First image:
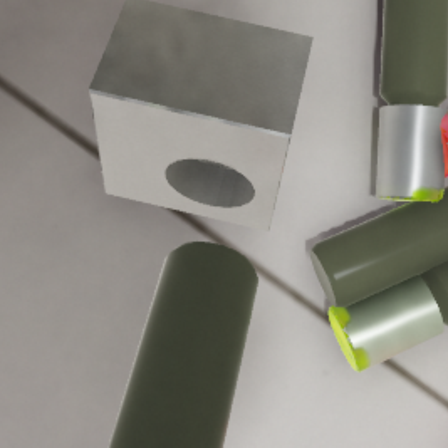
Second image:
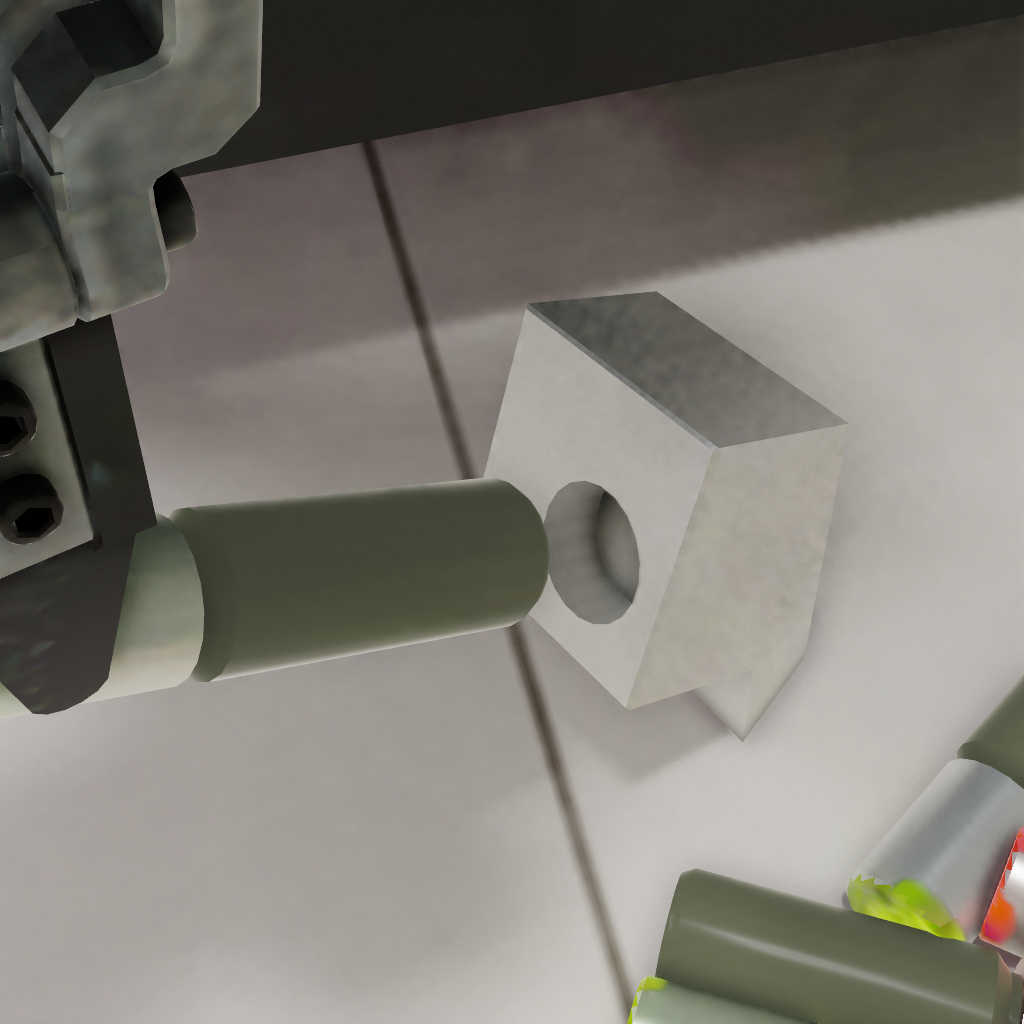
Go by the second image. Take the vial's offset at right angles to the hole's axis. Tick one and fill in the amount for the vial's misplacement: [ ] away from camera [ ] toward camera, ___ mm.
Toward camera, 11.0 mm
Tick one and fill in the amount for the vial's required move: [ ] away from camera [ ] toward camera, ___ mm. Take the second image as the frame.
Away from camera, 11.0 mm
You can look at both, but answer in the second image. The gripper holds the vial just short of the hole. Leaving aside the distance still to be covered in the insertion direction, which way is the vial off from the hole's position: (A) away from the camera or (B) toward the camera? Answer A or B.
B
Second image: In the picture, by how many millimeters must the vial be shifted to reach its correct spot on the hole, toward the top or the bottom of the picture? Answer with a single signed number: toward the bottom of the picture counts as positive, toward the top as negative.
+3.0 mm
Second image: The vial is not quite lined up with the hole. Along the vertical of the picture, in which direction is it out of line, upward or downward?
Upward
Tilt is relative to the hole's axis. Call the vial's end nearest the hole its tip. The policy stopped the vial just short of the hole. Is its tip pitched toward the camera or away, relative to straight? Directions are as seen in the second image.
Its tip is pitched away from the camera.
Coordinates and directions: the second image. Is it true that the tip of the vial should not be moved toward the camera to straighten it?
No
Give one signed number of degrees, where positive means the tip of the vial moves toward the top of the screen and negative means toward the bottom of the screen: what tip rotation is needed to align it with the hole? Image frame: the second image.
3
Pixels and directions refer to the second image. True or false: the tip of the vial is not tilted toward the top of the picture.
True
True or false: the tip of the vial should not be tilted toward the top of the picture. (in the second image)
False
